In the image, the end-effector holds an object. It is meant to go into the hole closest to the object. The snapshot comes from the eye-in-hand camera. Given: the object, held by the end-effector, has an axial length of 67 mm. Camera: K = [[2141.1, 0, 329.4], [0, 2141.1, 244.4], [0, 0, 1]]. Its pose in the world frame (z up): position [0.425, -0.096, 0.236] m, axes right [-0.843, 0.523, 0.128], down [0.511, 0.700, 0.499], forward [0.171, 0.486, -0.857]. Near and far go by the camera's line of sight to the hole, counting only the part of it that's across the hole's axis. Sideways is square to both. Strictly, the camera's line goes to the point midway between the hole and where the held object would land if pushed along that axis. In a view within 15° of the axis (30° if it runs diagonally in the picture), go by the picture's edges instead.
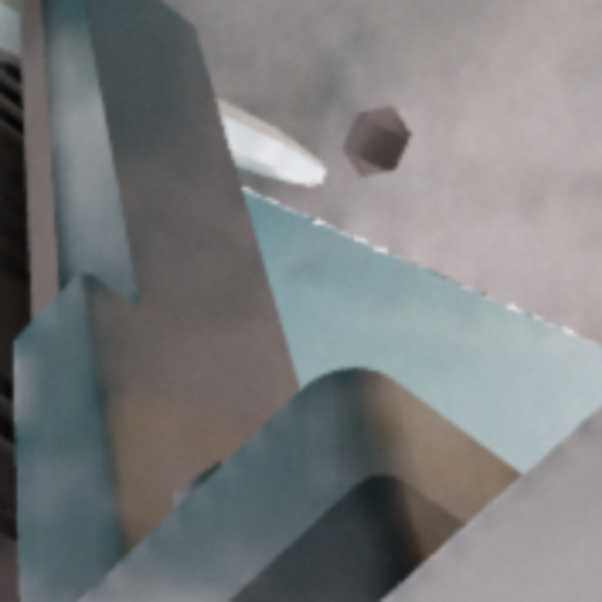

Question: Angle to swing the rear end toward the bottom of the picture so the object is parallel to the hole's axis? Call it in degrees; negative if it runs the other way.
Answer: 0
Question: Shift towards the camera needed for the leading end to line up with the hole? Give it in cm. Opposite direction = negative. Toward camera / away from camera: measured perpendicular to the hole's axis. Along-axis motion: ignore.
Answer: 0.0
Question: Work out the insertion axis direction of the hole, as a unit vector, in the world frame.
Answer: [-0.21, 0.85, -0.49]
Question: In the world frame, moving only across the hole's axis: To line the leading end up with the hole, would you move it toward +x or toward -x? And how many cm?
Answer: -x, 0.4 cm
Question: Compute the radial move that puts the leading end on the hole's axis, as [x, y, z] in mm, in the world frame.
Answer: [-4.3, -2.0, -1.7]
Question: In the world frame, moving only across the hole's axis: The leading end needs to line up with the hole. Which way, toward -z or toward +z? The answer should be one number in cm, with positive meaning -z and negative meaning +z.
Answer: 0.2
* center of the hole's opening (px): x=376, y=141
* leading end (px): x=315, y=173
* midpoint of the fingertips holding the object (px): x=59, y=62
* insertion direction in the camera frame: [0.56, 0.24, 0.79]
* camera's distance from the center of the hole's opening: 19.5 cm
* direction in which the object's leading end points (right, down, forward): [0.56, 0.24, 0.79]
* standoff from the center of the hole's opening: 0.6 cm
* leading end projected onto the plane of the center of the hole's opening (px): x=350, y=190
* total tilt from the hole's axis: 0°
